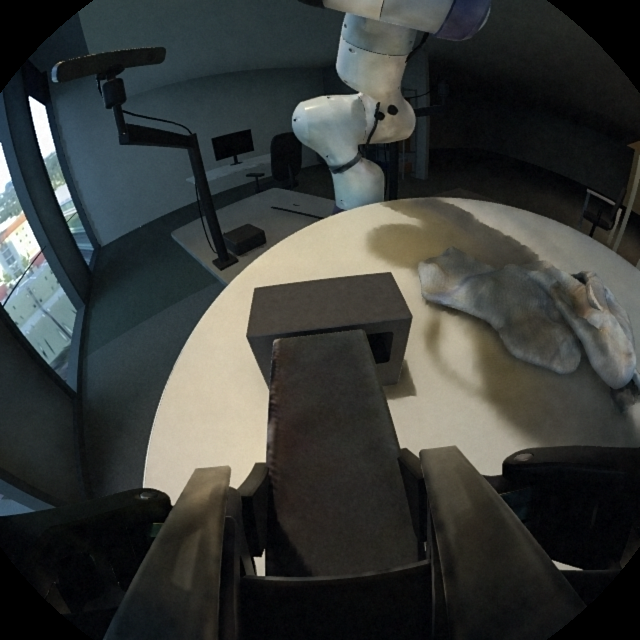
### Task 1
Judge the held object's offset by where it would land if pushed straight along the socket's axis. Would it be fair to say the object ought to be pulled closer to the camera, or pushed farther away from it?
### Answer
pushed

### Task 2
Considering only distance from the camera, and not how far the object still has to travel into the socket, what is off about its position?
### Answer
It is too close to the camera

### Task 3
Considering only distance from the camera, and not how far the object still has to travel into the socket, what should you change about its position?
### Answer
Move it farther from the camera

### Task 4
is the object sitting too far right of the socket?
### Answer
no

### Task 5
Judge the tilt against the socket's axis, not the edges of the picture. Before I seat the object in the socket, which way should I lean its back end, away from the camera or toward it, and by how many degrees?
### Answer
Away from the camera, by 6 degrees.

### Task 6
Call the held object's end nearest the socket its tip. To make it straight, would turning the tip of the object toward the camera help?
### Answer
Yes

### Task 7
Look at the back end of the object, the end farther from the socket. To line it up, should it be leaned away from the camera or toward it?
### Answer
Away
